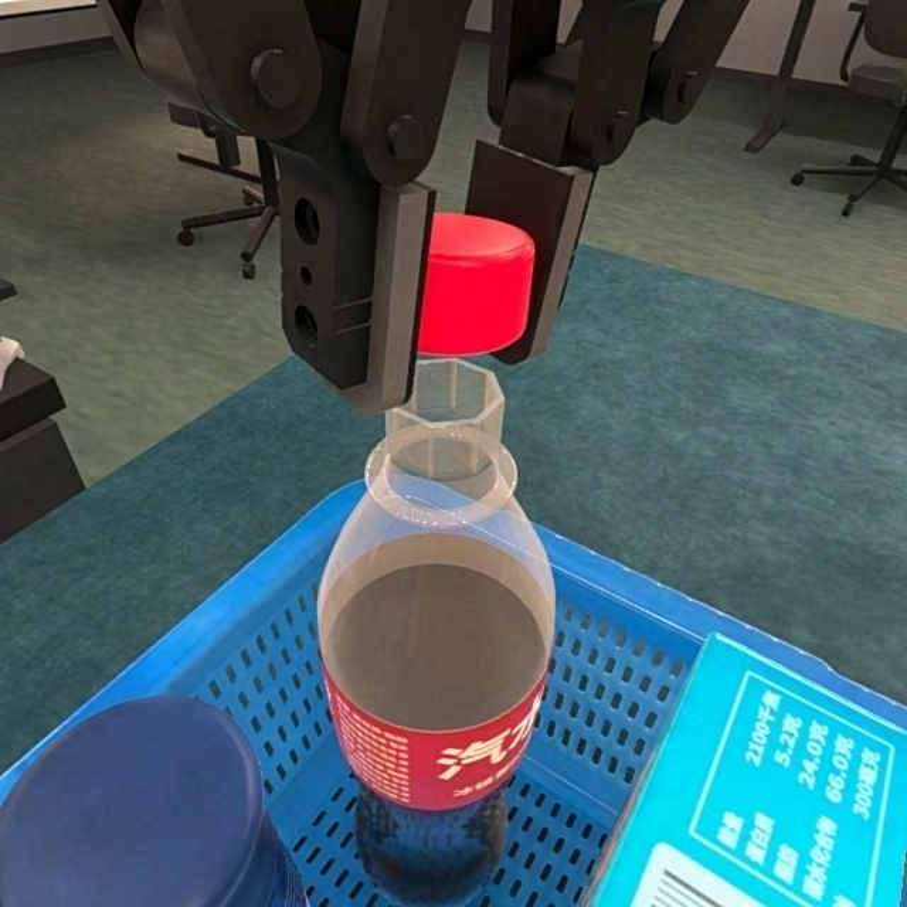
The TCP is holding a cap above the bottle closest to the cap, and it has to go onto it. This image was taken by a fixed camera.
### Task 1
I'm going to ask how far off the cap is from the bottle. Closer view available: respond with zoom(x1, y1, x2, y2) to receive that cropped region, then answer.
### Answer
zoom(310, 150, 640, 480)
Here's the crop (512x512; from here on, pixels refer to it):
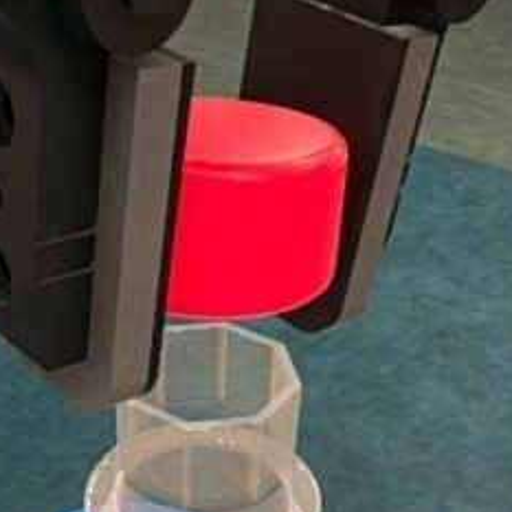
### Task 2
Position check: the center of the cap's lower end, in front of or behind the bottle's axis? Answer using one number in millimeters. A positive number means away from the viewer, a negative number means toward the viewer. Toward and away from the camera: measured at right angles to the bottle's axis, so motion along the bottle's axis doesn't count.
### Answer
0
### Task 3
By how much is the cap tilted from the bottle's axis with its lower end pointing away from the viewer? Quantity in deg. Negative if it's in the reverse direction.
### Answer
-8
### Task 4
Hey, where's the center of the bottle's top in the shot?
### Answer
(206, 372)
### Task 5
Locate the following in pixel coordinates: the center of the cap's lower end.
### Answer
(207, 271)
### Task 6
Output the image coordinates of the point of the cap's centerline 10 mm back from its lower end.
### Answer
(211, 187)
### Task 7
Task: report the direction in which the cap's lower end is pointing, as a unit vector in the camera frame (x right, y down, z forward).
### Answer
[-0.05, 0.84, 0.54]
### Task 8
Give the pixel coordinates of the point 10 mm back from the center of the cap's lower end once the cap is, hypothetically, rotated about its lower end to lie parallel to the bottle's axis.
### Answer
(209, 191)
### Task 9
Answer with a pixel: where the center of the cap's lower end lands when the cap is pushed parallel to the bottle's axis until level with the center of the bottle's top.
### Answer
(204, 371)
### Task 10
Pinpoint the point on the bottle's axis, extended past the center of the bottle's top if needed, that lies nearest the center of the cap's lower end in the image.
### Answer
(209, 271)
